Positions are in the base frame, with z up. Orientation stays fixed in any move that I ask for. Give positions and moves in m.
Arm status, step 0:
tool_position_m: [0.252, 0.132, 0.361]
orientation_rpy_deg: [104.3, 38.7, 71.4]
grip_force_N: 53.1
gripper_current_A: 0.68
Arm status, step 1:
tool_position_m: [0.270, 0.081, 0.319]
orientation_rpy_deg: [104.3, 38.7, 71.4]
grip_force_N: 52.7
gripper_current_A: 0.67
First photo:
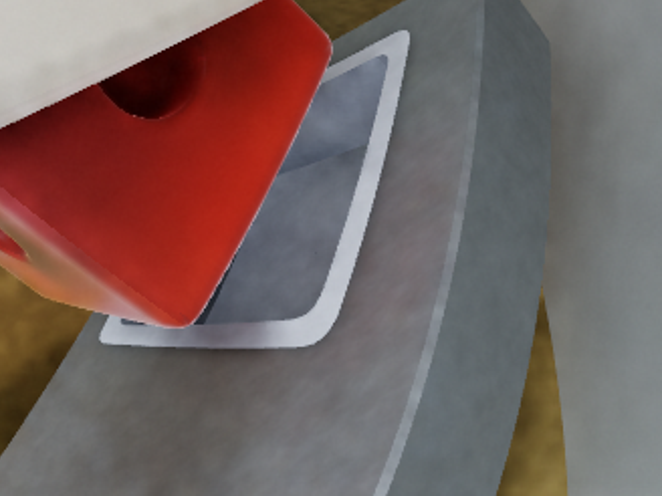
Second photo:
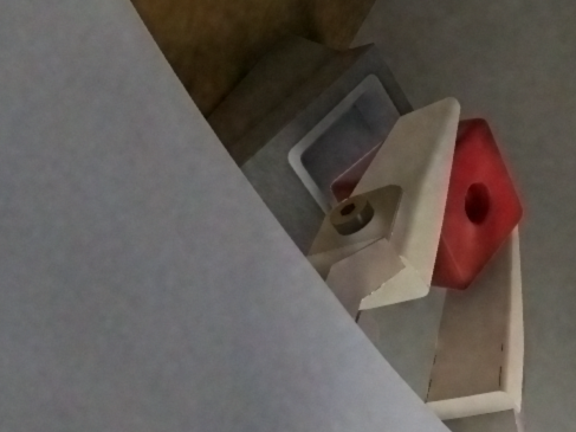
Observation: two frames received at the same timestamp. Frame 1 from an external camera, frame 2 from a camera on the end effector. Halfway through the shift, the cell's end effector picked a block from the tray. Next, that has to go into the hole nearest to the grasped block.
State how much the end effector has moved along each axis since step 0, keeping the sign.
[0.018, -0.051, -0.042]
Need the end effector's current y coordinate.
0.081
